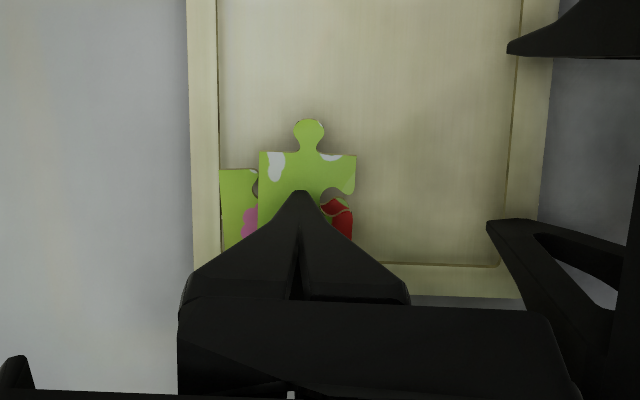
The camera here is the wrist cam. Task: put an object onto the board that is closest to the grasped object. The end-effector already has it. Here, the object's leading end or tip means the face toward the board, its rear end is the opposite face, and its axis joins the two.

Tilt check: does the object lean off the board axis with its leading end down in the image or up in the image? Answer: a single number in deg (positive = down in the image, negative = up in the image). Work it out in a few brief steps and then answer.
Leading end at (306, 198)
10 mm back along its center line: (305, 207)
If it were straight, that would be at (304, 207)
The difference has a component of 0.1 px down in the image
At about 3.3 px/mm, that's 0.1 / 3.3 = 0.0 mm
Its rear end leans asin(0.0 / 10) = 0° that way
Final answer: 0

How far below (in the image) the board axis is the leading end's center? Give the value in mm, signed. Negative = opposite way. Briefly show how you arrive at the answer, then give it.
Leading end at (306, 198), board at (365, 122)
Gap along the axis ≈ 2.8 mm
Pushed straight on, it lands at (306, 196)
Its miss has a component of 74.3 px down in the image
Scale that way ≈ 3.22 px/mm
Offset = 74.3 / 3.22 = 23.1 mm
Final answer: 23.1
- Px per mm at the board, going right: 3.3
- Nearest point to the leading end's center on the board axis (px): (365, 124)
